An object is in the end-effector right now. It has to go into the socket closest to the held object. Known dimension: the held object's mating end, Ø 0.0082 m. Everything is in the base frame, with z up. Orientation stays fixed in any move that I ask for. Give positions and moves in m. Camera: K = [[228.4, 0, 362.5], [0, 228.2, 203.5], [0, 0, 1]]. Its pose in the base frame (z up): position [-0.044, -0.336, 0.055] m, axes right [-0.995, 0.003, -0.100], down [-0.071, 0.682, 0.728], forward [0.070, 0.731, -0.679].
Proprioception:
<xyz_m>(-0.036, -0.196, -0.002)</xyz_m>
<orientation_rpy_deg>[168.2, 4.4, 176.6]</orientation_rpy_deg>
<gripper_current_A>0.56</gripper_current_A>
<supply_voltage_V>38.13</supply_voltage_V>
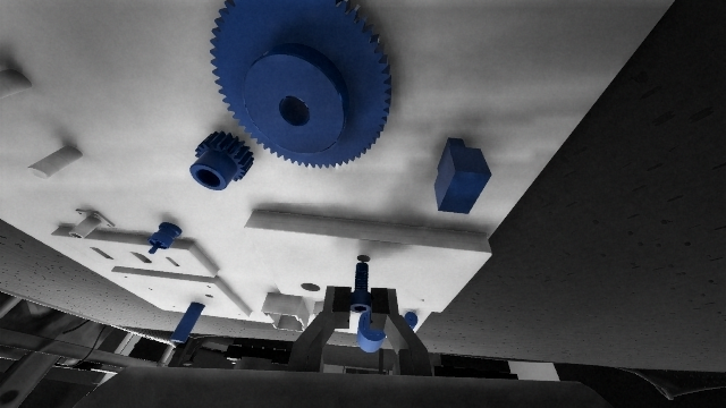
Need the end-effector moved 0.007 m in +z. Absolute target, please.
(-0.036, -0.196, 0.005)
